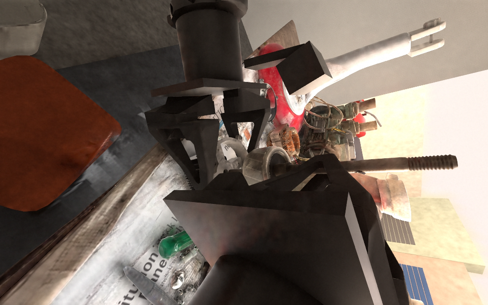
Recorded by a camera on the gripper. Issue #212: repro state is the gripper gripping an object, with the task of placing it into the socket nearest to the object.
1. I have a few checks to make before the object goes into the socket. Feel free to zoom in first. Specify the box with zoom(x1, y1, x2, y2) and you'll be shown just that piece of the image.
zoom(190, 120, 290, 220)
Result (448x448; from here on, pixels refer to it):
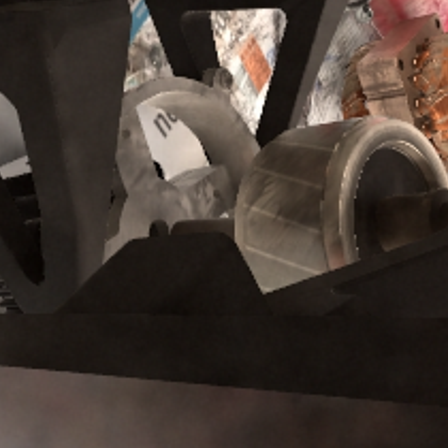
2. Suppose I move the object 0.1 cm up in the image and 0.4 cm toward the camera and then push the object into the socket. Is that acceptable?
No. Tilt the object's back end 9° away from the camera, pivoting on its leading end. Then make that move, and push it straight in.
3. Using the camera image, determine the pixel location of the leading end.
(181, 235)
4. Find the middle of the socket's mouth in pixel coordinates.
(159, 234)
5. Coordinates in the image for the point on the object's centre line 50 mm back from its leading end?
(333, 227)
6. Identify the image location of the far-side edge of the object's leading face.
(192, 234)
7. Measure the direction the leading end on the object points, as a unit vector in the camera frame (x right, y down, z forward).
[-0.71, 0.11, 0.69]
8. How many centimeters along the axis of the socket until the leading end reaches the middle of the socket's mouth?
0.4 cm
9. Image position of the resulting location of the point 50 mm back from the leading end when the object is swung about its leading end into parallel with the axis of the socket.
(352, 224)
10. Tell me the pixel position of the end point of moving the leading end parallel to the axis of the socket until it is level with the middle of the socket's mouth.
(168, 235)
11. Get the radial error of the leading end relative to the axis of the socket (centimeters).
0.4 cm
